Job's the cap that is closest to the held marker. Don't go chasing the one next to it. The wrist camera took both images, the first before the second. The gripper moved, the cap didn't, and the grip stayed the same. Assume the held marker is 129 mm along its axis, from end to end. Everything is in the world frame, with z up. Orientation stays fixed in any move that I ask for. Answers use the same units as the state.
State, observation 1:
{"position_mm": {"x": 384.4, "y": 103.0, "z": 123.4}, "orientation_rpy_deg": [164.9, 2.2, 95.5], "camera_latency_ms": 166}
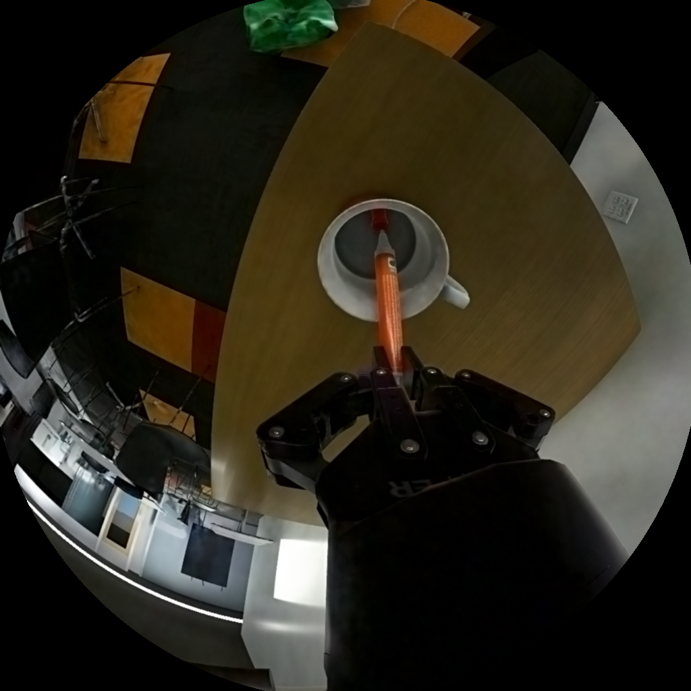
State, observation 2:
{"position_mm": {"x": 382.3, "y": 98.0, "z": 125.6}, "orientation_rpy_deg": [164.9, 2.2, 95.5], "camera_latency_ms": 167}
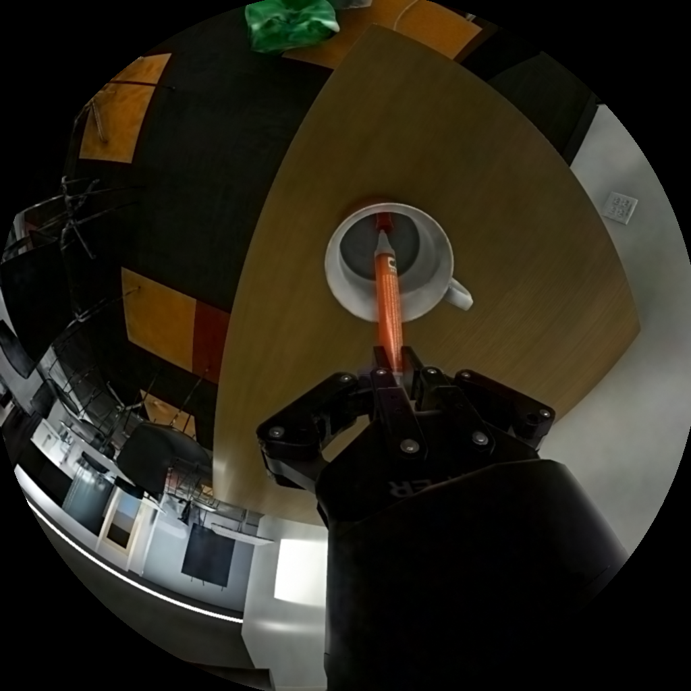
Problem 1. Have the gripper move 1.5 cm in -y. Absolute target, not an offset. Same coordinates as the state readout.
{"x": 382.3, "y": 83.0, "z": 125.6}
